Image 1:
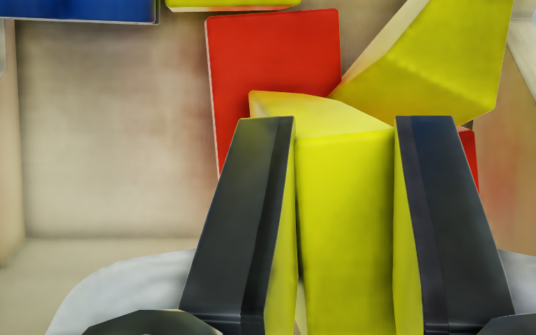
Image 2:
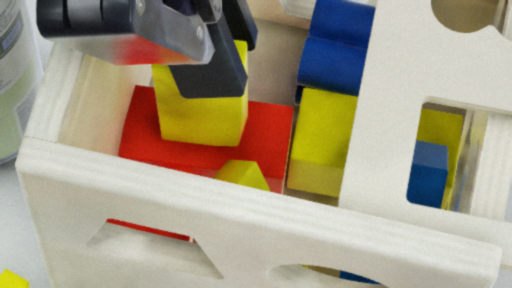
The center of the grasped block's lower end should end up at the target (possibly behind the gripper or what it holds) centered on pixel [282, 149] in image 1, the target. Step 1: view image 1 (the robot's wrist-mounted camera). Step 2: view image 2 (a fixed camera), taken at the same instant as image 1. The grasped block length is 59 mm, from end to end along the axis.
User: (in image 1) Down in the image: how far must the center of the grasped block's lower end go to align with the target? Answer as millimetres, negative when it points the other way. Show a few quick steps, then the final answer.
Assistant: Leading end at (284, 154), target at (282, 149)
Gap along the axis ≈ 2.6 mm
Pushed straight on, it lands at (283, 152)
Its miss has a component of 2.5 px down in the image
Scale that way ≈ 4.47 px/mm
Offset = 2.5 / 4.47 = 0.6 mm
So: -0.6

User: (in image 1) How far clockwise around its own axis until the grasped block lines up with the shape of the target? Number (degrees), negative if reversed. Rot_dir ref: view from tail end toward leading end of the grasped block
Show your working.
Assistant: Across its leading end, its midline runs from (253, 157) to (315, 150)
Matched to the target, that would run from (253, 157) to (315, 151)
So it's rolled about 1° counterclockwise
So: 1

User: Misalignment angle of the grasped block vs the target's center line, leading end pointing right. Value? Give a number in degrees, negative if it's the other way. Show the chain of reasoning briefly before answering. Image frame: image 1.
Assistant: Leading end at (284, 154)
50 mm back along its center line: (339, 222)
If it were straight, that would be at (333, 219)
The difference has a component of 5.7 px right
At about 7.03 px/mm, that's 5.7 / 7.03 = 0.8 mm
Its tail end leans asin(0.8 / 50) = 1° that way, so its leading end points left
So: -1

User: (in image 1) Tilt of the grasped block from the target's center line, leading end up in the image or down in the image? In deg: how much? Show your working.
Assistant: Leading end at (284, 154)
50 mm back along its center line: (339, 222)
If it were straight, that would be at (333, 219)
The difference has a component of 3.4 px down in the image
At about 6.88 px/mm, that's 3.4 / 6.88 = 0.5 mm
Its tail end leans asin(0.5 / 50) = 1° that way, so its leading end points up in the image
So: Up, 1 degree

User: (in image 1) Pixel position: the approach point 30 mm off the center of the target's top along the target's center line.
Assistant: (305, 179)

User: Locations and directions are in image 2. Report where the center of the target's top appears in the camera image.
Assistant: (206, 130)

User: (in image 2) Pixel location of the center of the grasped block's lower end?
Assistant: (204, 127)

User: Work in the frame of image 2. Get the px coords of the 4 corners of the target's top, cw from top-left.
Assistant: (130, 82), (294, 105), (284, 178), (117, 155)

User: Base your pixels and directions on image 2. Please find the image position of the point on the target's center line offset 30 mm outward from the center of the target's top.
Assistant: (206, 94)

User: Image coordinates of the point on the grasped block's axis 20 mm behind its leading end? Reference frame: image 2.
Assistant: (203, 104)

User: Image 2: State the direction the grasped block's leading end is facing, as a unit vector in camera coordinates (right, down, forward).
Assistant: [-0.01, 0.38, 0.92]

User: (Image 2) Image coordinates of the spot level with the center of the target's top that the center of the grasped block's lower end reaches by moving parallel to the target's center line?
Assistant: (204, 130)
